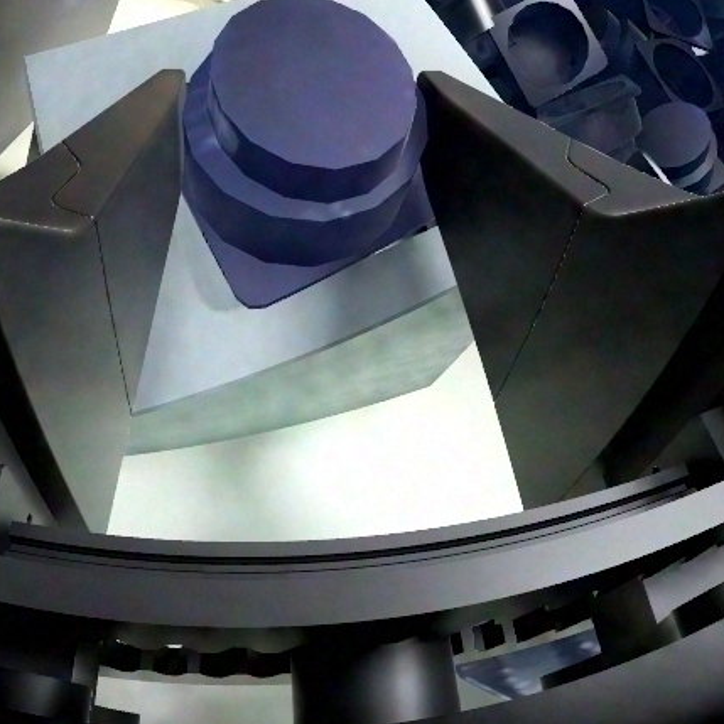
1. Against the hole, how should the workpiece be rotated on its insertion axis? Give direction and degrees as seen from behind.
Clockwise 5°

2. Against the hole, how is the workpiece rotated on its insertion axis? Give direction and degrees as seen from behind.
Anticlockwise 5°

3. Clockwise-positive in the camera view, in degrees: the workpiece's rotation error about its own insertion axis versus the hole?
-5°

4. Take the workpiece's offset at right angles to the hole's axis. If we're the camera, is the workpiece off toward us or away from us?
toward us

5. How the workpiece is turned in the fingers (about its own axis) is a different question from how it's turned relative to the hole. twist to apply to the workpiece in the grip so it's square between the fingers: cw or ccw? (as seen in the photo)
cw

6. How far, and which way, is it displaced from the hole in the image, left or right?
2.7 mm right

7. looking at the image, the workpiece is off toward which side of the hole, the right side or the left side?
the right side
